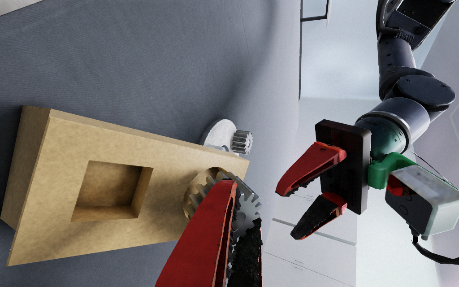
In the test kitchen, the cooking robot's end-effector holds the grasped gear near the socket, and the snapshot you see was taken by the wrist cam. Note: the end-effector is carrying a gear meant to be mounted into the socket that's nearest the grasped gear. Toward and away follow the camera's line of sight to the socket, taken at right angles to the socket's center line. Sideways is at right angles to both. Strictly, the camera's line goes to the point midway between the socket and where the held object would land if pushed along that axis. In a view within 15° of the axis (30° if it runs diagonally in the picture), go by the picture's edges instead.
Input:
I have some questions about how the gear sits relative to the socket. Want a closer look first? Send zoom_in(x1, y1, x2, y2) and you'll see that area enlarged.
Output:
zoom_in(140, 100, 280, 240)
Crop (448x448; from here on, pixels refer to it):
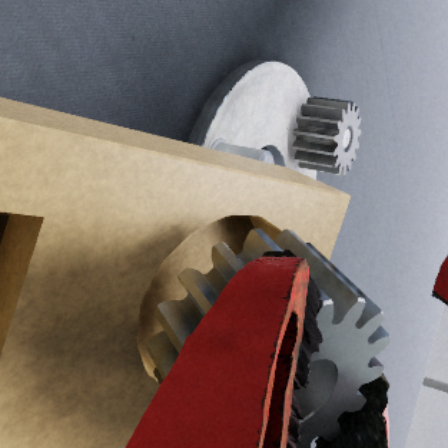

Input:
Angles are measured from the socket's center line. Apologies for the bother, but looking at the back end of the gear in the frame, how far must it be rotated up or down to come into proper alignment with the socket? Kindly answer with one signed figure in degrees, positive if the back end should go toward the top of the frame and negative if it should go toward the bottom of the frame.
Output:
+10.6°

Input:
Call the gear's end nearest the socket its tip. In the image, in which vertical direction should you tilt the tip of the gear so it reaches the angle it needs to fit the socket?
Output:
Down

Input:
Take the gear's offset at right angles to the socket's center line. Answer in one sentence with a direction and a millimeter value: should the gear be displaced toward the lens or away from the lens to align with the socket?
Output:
It should be displaced 4 mm away from the lens.

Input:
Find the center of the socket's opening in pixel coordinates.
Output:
(223, 304)

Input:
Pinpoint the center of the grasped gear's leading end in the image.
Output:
(239, 311)

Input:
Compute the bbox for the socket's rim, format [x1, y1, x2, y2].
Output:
[137, 215, 294, 391]

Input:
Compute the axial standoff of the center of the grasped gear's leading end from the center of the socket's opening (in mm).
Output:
9 mm

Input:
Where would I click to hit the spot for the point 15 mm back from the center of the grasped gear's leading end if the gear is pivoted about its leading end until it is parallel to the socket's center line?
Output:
(283, 345)

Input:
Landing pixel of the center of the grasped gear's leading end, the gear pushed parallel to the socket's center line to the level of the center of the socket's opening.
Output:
(215, 293)
